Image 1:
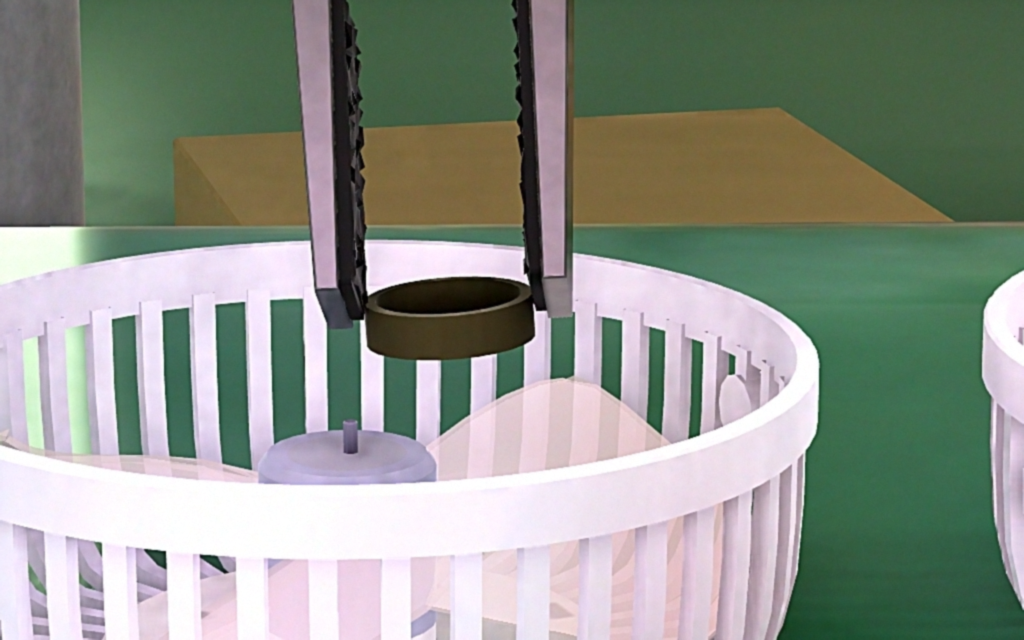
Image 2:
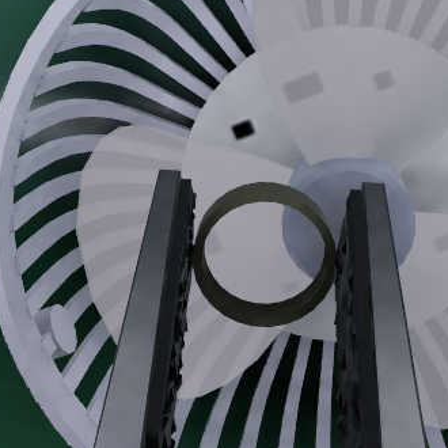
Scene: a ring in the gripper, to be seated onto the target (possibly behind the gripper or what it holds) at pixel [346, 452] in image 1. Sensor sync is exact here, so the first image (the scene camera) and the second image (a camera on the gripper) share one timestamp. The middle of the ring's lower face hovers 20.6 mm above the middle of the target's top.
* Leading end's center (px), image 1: (451, 338)
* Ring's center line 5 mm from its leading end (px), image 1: (449, 310)
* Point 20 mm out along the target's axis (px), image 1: (345, 339)
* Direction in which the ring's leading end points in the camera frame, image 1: [0.06, 0.97, 0.24]
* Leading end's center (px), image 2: (264, 248)
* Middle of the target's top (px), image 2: (348, 229)
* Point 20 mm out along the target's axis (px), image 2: (351, 259)
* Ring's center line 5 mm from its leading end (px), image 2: (264, 257)
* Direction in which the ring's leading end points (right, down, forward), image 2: [0.07, -0.30, 0.95]
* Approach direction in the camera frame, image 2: [0.13, -0.28, 0.95]
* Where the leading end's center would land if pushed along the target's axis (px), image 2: (269, 219)
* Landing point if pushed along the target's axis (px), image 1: (451, 455)
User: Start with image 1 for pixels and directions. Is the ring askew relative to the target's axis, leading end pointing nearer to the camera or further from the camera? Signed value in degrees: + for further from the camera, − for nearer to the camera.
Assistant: -1.4
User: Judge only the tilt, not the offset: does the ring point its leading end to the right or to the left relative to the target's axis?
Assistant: Right
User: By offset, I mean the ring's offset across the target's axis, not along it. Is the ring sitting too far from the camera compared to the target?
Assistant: No
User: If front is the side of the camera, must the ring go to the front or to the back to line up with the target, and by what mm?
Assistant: To the back, 2.0 mm.
